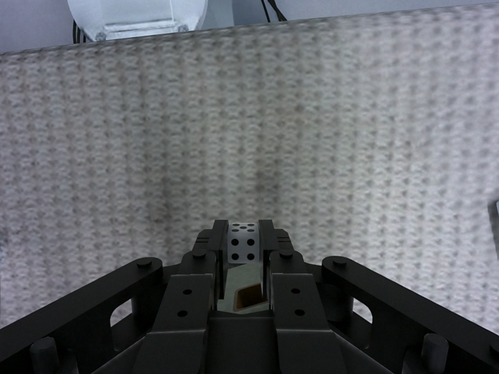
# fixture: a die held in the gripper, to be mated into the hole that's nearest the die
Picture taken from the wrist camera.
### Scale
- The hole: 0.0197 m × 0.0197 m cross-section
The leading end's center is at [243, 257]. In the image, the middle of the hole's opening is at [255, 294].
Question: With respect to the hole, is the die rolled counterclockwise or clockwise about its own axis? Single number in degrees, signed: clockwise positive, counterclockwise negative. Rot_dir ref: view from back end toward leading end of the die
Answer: 1

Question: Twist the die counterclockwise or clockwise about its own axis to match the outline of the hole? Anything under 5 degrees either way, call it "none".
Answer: none

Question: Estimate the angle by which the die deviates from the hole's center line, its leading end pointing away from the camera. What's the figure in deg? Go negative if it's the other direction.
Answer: 8

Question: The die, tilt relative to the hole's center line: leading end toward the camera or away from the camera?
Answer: away

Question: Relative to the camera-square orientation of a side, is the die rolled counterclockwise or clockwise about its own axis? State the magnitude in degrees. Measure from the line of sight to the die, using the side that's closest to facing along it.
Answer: clockwise, 2 degrees

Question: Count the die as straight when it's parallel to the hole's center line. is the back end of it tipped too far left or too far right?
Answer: right

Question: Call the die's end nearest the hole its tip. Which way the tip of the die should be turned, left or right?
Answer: It should be turned to the right.

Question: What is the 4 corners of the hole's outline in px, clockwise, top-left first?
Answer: [237, 290], [272, 280], [275, 298], [236, 310]

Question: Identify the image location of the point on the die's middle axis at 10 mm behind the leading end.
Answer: [243, 238]

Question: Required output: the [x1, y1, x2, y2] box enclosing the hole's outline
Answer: [236, 280, 275, 310]

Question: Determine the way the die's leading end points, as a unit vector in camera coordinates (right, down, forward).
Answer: [0.00, 0.97, 0.24]

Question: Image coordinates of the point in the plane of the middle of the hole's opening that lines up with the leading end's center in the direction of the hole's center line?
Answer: [255, 294]

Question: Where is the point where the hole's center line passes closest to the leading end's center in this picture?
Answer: [242, 257]
